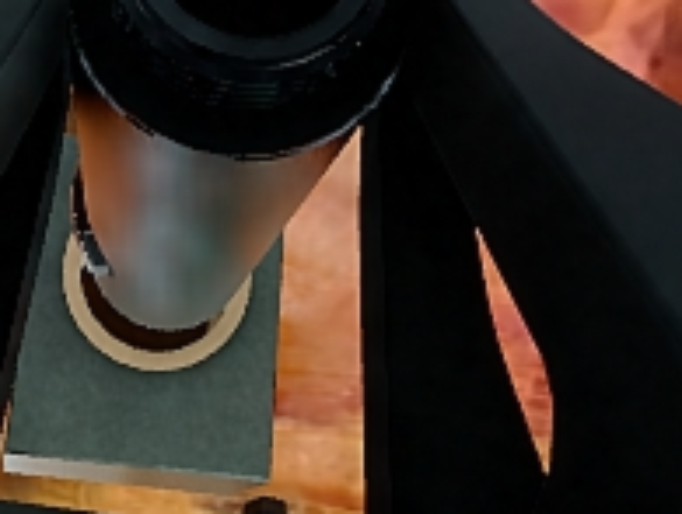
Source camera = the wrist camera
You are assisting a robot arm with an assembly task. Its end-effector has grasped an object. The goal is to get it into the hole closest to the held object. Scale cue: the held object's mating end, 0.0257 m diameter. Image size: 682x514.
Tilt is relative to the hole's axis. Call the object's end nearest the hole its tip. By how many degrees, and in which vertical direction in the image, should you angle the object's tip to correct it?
4° down
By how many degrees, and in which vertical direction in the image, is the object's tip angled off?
4° up
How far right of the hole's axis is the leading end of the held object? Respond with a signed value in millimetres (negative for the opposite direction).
-0.1
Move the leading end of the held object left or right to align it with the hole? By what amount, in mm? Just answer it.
0.1 mm right
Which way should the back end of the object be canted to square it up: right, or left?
It should be canted right.
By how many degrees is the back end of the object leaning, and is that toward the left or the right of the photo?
4°, toward the left.
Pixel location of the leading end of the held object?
(168, 248)
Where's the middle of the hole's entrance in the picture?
(157, 272)
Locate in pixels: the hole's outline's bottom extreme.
(157, 352)
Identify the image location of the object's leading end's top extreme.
(168, 169)
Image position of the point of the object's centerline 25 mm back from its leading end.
(175, 225)
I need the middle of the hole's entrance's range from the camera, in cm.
26.3 cm
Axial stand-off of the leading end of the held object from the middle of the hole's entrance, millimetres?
Can't tell exactly when looking along the axis: about 2 to 29 mm. A look from the side would help.
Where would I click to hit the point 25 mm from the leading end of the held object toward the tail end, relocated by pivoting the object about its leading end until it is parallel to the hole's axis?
(185, 214)
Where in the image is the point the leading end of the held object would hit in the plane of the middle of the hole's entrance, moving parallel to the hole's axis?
(156, 272)
